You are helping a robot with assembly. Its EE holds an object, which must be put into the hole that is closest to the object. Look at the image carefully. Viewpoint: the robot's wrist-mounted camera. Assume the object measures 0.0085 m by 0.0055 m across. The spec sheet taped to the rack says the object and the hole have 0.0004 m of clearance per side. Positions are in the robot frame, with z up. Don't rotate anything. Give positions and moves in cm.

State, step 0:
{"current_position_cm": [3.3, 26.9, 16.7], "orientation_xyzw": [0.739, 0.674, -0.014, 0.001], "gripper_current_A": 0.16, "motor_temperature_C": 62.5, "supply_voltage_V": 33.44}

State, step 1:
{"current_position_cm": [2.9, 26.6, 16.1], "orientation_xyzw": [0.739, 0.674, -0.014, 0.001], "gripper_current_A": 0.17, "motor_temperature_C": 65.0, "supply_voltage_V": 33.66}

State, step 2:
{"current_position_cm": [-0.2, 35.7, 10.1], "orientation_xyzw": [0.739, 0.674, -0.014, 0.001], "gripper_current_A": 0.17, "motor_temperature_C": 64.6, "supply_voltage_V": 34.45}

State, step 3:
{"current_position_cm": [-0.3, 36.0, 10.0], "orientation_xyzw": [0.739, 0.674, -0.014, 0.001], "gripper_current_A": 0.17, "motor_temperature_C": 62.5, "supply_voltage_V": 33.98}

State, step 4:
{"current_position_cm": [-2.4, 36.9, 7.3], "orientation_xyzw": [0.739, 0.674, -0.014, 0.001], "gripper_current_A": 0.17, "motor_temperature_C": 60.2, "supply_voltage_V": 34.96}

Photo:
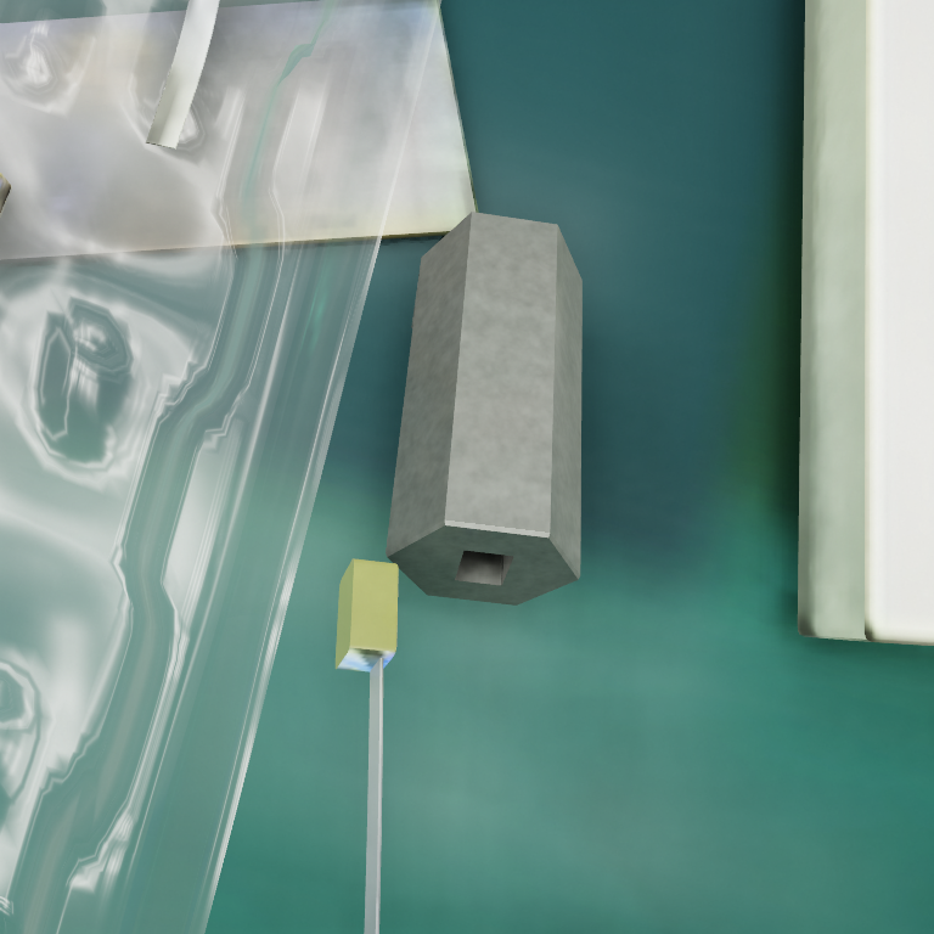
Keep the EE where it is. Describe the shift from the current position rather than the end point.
[0.0, 0.0, 0.0]

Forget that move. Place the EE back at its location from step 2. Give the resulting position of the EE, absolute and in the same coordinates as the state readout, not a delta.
[-0.2, 35.7, 10.1]
